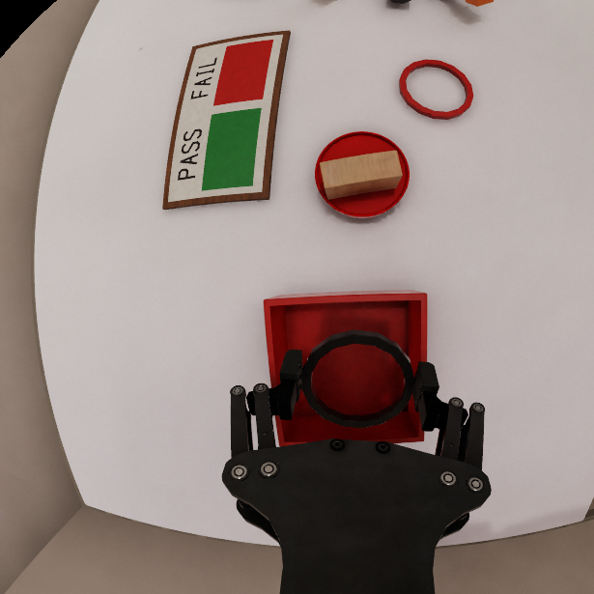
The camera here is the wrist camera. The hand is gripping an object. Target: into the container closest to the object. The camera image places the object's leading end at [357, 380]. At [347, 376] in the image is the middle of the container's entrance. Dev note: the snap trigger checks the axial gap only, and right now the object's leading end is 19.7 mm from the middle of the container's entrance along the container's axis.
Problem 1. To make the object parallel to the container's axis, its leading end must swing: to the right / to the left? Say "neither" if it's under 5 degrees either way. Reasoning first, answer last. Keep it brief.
Leading end at [357, 380]
10 mm back along its center line: [357, 391]
If it were straight, that would be at [358, 386]
The difference has a component of 0.5 px to the left
At about 2.07 px/mm, that's 0.5 / 2.07 = 0.2 mm
Its back end leans asin(0.2 / 10) = 1° that way, so its leading end points to the right
Final answer: neither

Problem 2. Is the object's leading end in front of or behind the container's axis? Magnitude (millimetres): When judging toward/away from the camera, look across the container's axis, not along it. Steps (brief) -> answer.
Leading end at [357, 380], container at [347, 376]
Gap along the axis ≈ 19.7 mm
Pushed straight in, it lands at [357, 369]
Its miss has a component of 6.7 px toward the viewer
Scale that way ≈ 1.68 px/mm
Offset = 6.7 / 1.68 = 4.0 mm
Final answer: 4.0 mm in front

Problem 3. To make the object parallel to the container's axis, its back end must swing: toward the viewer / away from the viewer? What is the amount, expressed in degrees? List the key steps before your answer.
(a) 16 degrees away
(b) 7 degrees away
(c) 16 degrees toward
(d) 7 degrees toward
Leading end at [357, 380]
10 mm back along its center line: [357, 391]
If it were straight, that would be at [358, 386]
The difference has a component of 5.3 px away from the viewer
At about 1.95 px/mm, that's 5.3 / 1.95 = 2.7 mm
Its back end leans asin(2.7 / 10) = 16° that way, so its leading end points toward the viewer
Final answer: c

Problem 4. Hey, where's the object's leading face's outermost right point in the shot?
[413, 380]

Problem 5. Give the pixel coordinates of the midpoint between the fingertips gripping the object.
[359, 367]

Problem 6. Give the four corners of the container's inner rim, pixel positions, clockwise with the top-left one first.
[269, 305], [421, 299], [419, 437], [283, 442]

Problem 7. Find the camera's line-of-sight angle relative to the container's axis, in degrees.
17

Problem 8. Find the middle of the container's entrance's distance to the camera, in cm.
18.6 cm

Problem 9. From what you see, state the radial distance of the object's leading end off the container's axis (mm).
6.7
